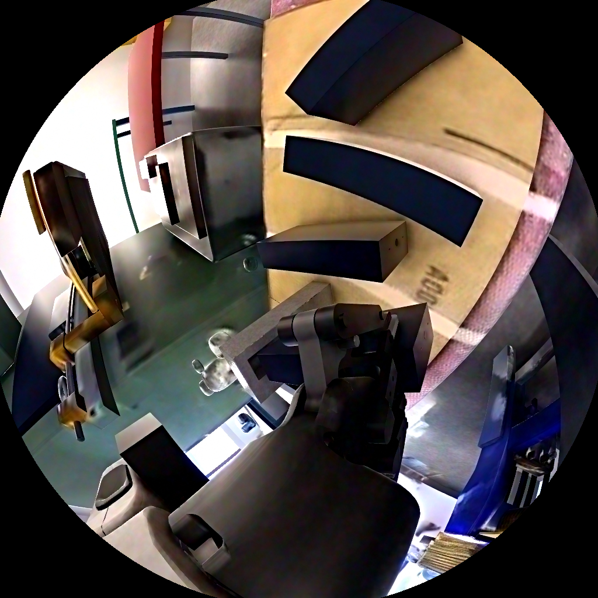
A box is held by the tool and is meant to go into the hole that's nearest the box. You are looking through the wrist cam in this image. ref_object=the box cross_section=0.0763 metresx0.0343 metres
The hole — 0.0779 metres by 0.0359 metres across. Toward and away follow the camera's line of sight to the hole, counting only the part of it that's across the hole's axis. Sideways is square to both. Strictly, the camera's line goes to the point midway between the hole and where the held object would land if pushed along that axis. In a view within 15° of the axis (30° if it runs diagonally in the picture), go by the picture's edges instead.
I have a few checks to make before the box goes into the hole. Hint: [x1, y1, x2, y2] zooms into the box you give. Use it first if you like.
[190, 240, 500, 550]
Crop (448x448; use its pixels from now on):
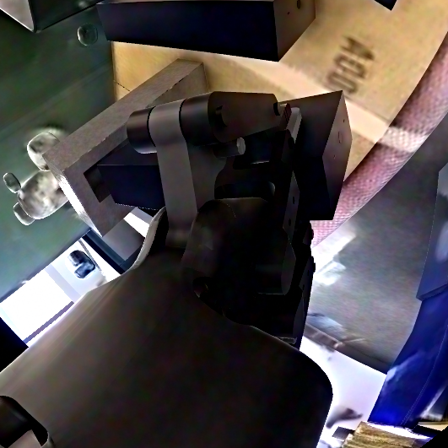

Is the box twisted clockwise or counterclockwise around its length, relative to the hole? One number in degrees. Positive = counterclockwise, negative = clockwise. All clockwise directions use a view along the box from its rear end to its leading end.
-9.8

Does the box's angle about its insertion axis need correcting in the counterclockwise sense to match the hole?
Yes.

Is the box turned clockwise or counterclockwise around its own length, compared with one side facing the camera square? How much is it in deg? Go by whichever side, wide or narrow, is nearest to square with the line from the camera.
28.8° counterclockwise

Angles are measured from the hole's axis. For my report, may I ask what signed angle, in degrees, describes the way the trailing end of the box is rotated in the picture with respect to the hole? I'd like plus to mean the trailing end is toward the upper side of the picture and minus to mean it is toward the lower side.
+17.6°

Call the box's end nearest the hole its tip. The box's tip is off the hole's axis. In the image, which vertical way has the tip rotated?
Down
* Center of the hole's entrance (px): [126, 160]
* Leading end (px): [139, 159]
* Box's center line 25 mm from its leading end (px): [161, 159]
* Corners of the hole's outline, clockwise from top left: [82, 173], [151, 118], [161, 148], [99, 203]
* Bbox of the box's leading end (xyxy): [96, 121, 174, 204]
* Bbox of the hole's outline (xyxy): [82, 118, 161, 203]
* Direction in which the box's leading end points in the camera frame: [-0.71, 0.19, 0.68]
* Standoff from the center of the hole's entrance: 15.0 mm
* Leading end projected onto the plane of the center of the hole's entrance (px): [127, 153]
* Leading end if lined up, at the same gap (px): [138, 166]
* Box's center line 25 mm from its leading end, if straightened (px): [161, 170]
